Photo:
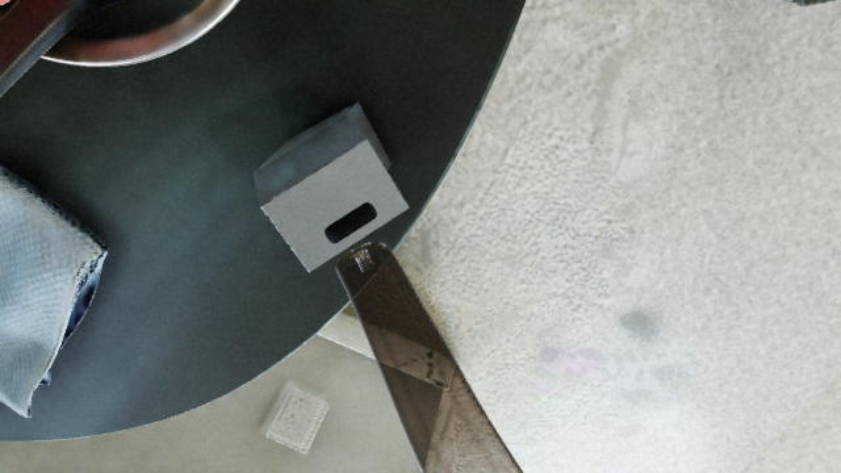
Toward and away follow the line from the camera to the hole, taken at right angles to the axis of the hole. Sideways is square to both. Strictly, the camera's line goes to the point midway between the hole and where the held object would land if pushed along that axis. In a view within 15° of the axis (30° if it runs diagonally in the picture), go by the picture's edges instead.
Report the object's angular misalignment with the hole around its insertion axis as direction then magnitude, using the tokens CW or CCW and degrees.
CW 7
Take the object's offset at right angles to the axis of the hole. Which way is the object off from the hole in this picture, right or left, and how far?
Left, 3 mm
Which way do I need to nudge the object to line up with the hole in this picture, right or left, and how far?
Right, 3 mm
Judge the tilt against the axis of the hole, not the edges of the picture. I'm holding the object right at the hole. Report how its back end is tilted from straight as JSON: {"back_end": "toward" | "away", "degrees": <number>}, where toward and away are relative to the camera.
{"back_end": "toward", "degrees": 5}
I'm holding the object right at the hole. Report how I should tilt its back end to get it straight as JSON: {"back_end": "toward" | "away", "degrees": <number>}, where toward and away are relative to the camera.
{"back_end": "away", "degrees": 5}
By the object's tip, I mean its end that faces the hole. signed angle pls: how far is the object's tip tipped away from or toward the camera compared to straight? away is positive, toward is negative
+5°
